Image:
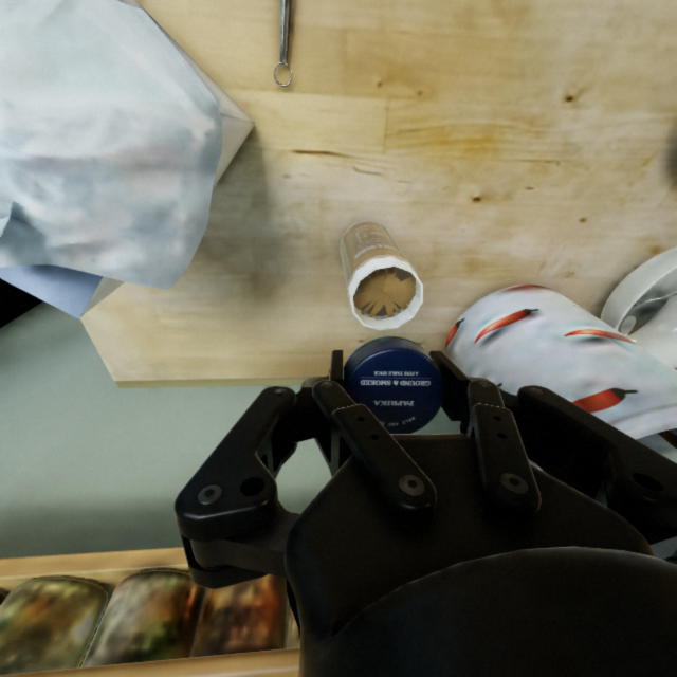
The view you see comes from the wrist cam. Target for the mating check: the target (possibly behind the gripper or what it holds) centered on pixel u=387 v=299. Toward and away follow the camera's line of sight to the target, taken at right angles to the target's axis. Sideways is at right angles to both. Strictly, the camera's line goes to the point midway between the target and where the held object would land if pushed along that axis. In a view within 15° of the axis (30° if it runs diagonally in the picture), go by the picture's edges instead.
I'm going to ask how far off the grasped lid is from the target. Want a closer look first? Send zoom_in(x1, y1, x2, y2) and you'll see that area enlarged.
zoom_in(250, 190, 500, 440)
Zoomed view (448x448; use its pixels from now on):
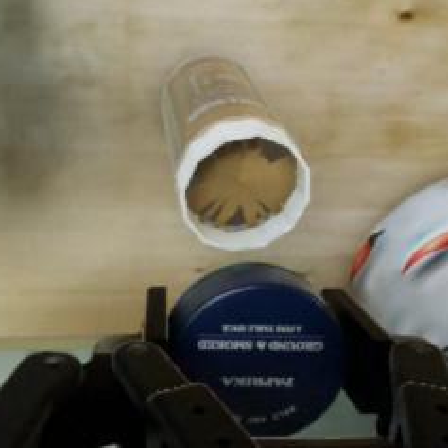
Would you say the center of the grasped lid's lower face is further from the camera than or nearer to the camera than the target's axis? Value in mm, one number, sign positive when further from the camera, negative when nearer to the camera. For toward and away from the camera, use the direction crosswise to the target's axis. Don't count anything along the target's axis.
22.8
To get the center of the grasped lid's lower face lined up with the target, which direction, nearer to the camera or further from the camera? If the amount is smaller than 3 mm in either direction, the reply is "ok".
nearer
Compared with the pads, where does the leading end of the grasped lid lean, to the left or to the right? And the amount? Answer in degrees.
right, 1 degree
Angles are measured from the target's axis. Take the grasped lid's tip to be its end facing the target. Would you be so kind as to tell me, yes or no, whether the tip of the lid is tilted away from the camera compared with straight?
Yes
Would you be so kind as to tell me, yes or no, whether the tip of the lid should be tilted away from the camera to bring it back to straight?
No
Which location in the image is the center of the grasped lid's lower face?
(248, 341)
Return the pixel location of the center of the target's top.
(245, 196)
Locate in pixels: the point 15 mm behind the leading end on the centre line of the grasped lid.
(257, 366)
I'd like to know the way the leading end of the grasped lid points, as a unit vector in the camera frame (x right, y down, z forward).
[-0.02, -0.33, 0.95]
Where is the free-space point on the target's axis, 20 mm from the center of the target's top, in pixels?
(259, 225)
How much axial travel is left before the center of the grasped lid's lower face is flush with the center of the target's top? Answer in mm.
43.8 mm
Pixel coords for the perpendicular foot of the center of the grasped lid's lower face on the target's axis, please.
(278, 269)
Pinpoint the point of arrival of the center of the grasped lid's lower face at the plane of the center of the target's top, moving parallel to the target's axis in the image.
(223, 260)
